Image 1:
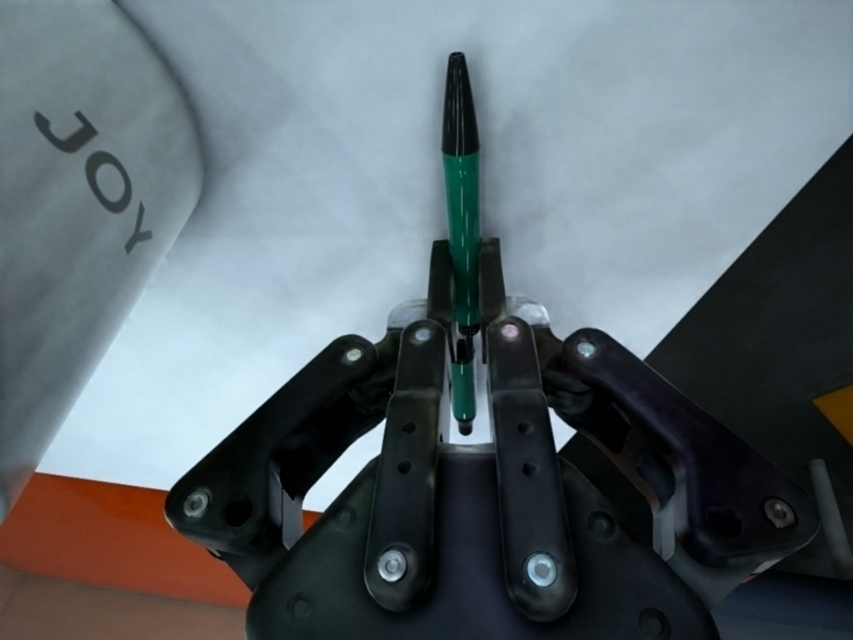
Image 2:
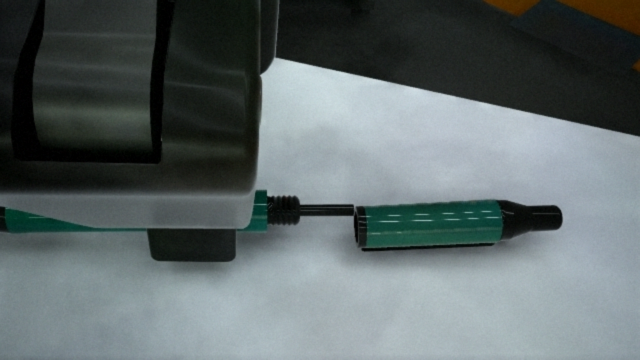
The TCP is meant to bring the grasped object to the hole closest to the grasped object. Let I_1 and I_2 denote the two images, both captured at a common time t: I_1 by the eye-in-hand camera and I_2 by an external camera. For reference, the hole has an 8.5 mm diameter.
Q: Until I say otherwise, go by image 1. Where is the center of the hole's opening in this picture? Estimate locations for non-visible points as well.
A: [461, 350]

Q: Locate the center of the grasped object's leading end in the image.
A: [470, 355]

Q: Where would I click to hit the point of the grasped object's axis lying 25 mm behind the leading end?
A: [468, 310]

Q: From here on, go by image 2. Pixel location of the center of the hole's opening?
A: [356, 227]

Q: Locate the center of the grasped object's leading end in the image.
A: [353, 210]

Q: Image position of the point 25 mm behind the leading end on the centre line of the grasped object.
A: [259, 210]

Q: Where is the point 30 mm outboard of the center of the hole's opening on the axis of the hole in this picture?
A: [243, 233]

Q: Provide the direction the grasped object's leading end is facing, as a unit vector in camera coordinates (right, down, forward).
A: [0.99, 0.00, 0.11]

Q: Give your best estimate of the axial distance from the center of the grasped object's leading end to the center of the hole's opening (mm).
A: 1

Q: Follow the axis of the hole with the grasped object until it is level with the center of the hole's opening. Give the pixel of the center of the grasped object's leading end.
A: [355, 209]

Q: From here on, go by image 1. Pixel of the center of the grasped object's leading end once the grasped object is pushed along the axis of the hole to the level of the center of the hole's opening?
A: [470, 356]

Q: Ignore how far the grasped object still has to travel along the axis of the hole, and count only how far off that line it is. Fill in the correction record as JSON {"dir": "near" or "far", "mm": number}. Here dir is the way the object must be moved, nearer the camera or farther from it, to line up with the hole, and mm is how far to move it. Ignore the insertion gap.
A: {"dir": "far", "mm": 3}

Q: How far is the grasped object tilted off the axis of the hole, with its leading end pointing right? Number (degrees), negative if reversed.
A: 0

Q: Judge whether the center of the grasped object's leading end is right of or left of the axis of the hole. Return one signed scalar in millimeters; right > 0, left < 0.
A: 3

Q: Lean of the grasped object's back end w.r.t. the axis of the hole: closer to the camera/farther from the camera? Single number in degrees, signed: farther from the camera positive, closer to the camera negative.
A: -4

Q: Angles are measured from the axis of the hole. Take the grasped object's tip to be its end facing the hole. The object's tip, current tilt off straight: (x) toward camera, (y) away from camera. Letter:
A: y
